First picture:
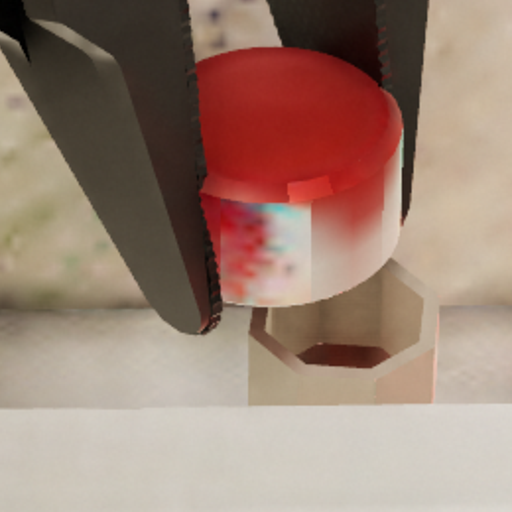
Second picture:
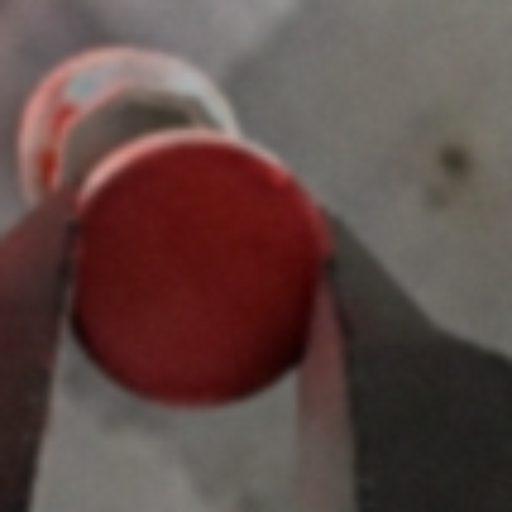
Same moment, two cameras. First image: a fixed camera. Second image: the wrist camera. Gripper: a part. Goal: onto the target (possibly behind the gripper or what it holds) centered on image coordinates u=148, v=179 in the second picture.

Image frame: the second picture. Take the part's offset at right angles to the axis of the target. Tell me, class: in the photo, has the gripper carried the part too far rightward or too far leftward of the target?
It has carried it too far rightward.

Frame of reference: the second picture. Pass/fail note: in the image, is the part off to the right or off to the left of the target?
Off to the right

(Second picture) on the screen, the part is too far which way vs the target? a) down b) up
a

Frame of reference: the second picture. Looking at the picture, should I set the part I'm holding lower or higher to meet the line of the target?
higher

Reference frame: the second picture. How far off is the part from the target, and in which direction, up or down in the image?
6.1 mm down

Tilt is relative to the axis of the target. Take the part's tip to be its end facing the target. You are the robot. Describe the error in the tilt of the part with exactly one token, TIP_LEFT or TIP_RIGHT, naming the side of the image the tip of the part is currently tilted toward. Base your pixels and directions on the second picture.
TIP_RIGHT

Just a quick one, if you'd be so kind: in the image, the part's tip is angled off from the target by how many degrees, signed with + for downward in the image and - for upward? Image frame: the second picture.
-3°

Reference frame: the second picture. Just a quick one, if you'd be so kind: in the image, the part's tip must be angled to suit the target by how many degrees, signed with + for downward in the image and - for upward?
+3°
